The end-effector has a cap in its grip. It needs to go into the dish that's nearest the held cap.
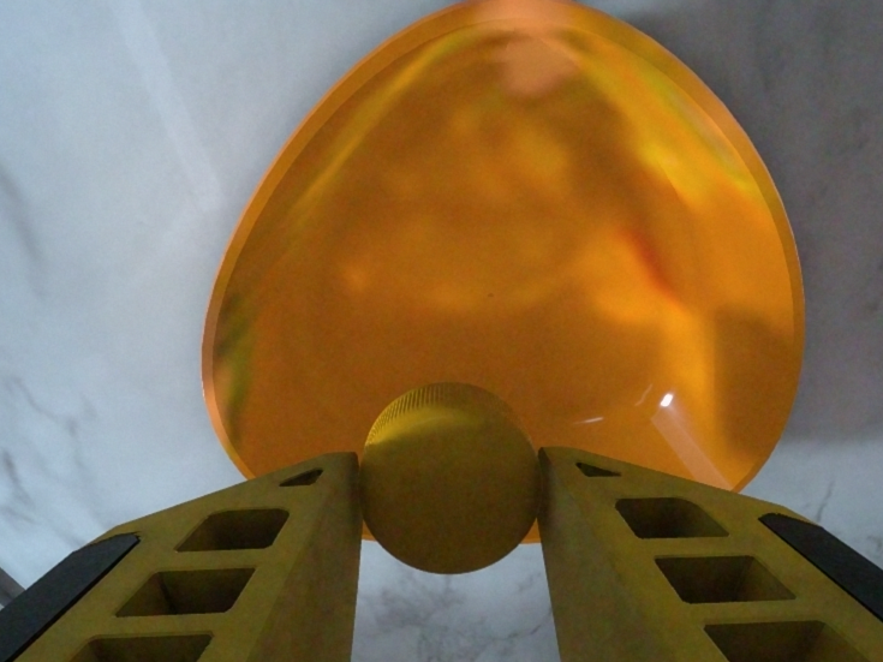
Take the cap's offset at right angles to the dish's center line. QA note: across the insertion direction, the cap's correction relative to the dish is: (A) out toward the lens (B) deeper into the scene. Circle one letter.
A

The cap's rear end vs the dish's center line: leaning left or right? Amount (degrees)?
right, 2.7°

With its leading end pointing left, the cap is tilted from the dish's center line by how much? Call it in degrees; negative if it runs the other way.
2.7

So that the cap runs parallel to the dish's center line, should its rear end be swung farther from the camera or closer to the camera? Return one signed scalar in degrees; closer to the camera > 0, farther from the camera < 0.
-23.3
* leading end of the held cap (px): (448, 463)
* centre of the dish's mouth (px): (514, 381)
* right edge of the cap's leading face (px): (533, 454)
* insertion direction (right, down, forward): [-0.02, -0.57, 0.82]
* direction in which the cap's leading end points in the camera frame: [-0.02, -0.19, 0.98]
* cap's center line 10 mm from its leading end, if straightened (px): (449, 509)
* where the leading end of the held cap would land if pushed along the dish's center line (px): (448, 433)
